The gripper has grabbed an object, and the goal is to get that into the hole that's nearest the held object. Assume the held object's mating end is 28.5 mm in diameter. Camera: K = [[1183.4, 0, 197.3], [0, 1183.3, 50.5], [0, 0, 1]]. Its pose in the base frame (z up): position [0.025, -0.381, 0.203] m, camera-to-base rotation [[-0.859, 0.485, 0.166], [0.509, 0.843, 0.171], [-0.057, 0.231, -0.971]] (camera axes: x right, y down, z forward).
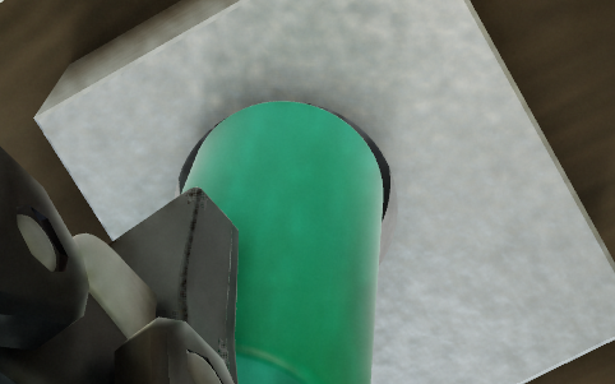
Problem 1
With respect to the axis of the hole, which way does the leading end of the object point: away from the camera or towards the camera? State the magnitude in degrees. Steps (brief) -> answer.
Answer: Leading end at [286, 187]
30 mm back along its center line: [259, 296]
If it were straight, that would be at [290, 271]
The difference has a component of 26.4 px away from the camera
At about 7.48 px/mm, that's 26.4 / 7.48 = 3.5 mm
Its back end leans asin(3.5 / 30) = 7° that way, so its leading end points towards the camera
So: Towards, 7°

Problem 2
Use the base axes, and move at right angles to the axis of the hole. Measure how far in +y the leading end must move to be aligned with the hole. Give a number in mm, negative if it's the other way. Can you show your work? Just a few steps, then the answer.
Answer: Move right ≈ -0.4 mm, along [-0.89, 0.46, 0.00]
Move away from the camera ≈ 4.7 mm, along [0.46, 0.89, 0.00]
y: -0.4 × 0.46 + 4.7 × 0.89 = 4.0 mm
So: 4.0

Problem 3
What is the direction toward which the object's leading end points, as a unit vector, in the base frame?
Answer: [-0.17, -0.04, -0.98]

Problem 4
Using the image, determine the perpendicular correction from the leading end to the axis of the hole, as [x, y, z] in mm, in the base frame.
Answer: [2.5, 4.0, 0.0]

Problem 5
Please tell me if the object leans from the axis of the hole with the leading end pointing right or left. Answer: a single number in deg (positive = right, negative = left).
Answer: 8

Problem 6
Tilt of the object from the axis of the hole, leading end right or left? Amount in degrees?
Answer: Right, 8°

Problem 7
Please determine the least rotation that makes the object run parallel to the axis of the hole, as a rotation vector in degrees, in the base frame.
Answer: [2, -10, 0]

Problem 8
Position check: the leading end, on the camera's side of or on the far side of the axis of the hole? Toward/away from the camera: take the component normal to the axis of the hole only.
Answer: Camera's side

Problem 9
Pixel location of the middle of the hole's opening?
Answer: [285, 209]

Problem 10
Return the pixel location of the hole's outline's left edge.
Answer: [172, 213]

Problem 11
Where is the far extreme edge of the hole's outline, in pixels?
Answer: [289, 313]

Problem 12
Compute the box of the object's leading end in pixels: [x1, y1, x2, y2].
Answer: [192, 98, 383, 271]

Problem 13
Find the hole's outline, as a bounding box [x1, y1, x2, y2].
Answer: [174, 101, 397, 313]

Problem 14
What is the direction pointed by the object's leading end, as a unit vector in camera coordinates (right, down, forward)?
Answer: [0.18, -0.35, 0.92]

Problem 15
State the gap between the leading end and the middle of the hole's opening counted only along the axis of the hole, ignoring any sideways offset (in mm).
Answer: 3.2 mm

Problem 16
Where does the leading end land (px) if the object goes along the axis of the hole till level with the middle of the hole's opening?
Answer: [286, 180]
